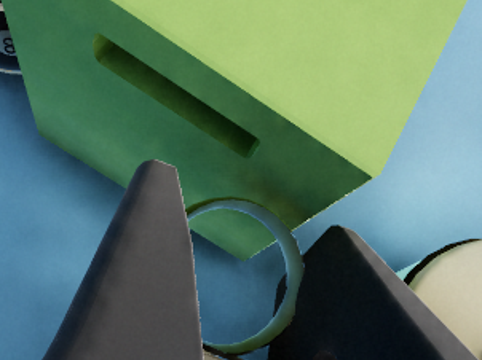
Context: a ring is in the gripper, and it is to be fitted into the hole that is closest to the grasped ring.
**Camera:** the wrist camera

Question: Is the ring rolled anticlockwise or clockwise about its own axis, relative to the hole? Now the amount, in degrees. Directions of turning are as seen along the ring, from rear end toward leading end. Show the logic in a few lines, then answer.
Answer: Across its leading end, its midline runs from x=223, y=187 to x=290, y=221
Matched to the hole, that would run from x=222, y=188 to x=292, y=221
So it's rolled about 8° clockwise
Final answer: Clockwise, 8 deg

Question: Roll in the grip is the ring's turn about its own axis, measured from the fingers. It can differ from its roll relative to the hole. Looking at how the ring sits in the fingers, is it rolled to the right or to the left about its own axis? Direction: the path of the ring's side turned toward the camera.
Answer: Left

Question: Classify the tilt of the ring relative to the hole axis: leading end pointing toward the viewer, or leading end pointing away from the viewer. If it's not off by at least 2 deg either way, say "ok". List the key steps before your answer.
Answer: If it were straight, the ring would be seen about 68° from end-on
It's seen about 74° from end-on
Its rear end leans 74 - 68 = 6° away from the viewer, so its leading end points toward the viewer
Final answer: Toward

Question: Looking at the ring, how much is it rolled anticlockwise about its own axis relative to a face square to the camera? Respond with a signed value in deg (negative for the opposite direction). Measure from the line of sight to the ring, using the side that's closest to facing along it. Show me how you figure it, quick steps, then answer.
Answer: Across its leading end, its midline runs from x=223, y=187 to x=290, y=221
Square to the camera, that would run from x=221, y=189 to x=294, y=219
So it's rolled about 17° clockwise
Final answer: -17

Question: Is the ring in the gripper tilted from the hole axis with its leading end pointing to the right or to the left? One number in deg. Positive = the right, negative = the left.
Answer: -8

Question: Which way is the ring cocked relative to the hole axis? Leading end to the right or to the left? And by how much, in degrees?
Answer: Left, 8 deg

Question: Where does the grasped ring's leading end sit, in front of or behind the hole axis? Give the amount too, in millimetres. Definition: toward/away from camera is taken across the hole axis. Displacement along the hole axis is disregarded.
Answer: Behind, 9.2 mm
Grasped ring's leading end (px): x=258, y=204
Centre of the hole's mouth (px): x=176, y=100
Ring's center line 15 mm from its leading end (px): x=213, y=314
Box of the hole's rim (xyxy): [92, 28, 264, 161]
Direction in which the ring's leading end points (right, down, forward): [0.37, -0.91, 0.22]
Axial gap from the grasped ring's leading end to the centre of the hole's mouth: 1.3 mm
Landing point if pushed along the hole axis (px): x=263, y=196
